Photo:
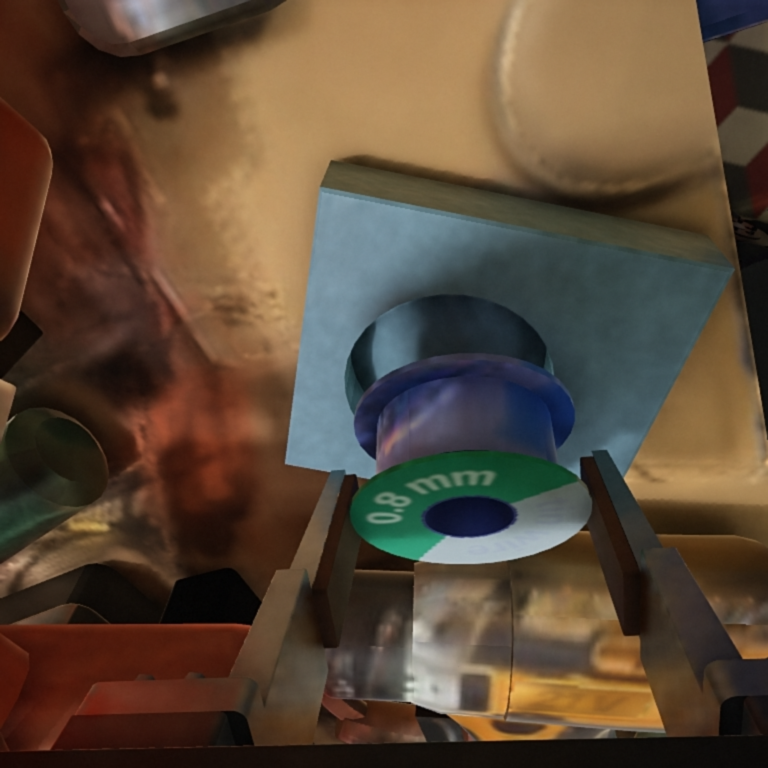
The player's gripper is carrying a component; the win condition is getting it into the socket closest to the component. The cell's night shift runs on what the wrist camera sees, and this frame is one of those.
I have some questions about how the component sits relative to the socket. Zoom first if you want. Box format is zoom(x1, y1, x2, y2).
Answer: zoom(280, 180, 700, 600)
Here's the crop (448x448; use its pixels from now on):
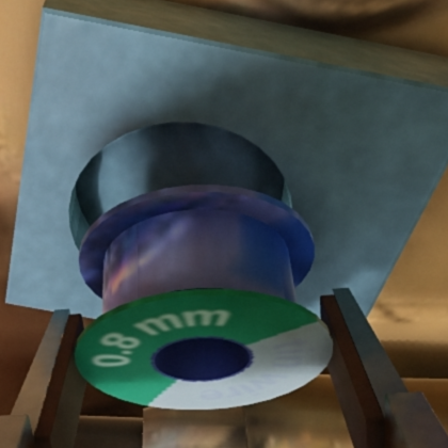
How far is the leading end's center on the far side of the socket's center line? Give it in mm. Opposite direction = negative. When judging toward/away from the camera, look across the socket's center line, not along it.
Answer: -0.9
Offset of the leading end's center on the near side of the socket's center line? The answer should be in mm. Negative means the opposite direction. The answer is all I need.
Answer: 0.9
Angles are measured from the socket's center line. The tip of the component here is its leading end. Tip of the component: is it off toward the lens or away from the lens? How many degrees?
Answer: Toward the lens, 18°
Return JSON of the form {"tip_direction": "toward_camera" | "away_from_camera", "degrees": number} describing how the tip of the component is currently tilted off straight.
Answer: {"tip_direction": "toward_camera", "degrees": 18}
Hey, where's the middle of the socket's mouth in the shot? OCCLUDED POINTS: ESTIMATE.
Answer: (179, 220)
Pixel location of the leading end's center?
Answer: (194, 258)
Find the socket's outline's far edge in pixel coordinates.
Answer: (182, 304)
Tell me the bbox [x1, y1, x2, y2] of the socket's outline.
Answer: [68, 122, 292, 303]
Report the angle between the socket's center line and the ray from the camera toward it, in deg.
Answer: 35°
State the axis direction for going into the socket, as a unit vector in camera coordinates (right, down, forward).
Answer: [0.06, -0.58, 0.81]
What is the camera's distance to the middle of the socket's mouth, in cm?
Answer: 19.2 cm
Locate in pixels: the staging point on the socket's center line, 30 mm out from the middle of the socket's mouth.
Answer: (180, 296)
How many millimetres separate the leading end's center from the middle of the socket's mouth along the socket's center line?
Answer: 17.2 mm
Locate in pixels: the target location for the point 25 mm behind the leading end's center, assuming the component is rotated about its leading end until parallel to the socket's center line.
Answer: (198, 330)
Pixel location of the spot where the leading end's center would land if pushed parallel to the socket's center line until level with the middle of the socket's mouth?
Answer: (192, 217)
